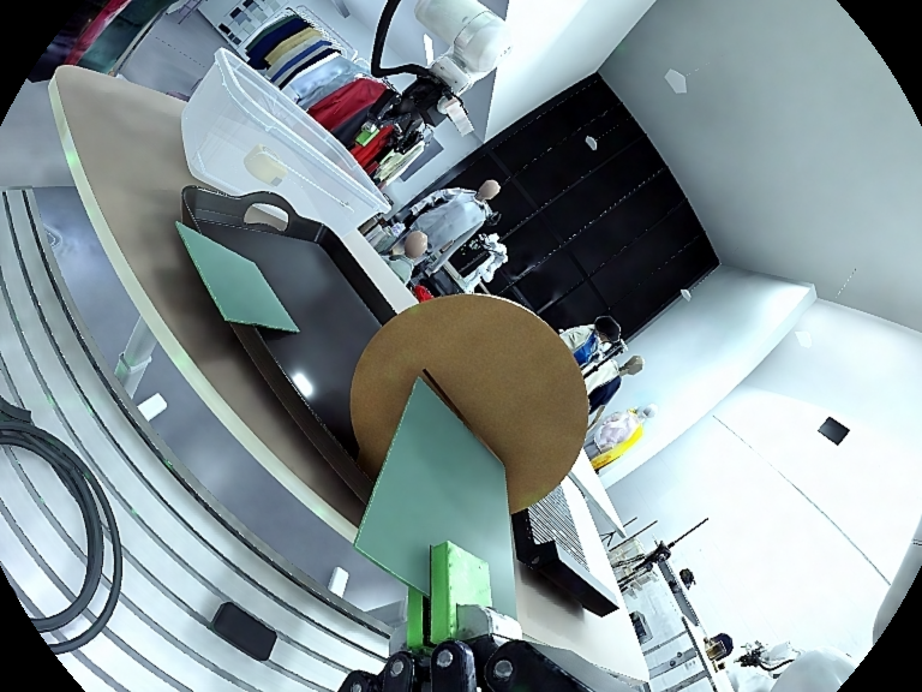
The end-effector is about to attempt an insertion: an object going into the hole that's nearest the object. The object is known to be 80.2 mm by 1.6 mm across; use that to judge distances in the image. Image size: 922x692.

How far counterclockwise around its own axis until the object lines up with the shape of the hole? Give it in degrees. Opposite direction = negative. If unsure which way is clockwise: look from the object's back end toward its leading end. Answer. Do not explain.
-1

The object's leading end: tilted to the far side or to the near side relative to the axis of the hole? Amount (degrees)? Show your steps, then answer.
If it were straight, the object would be seen about 23° from end-on
It's seen about 31° from end-on
Its back end leans 31 - 23 = 8° to the far side, so its leading end points to the near side
So: Near side, 8°

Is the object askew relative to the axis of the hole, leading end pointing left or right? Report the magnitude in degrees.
Left, 7°
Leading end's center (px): x=463, y=425
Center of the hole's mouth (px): x=464, y=420
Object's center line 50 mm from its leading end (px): x=459, y=478
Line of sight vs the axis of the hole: 22°
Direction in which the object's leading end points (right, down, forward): [0.04, -0.32, 0.95]
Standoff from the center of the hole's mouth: 8.0 mm
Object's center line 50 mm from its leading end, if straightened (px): x=450, y=464
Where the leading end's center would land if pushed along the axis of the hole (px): x=464, y=420
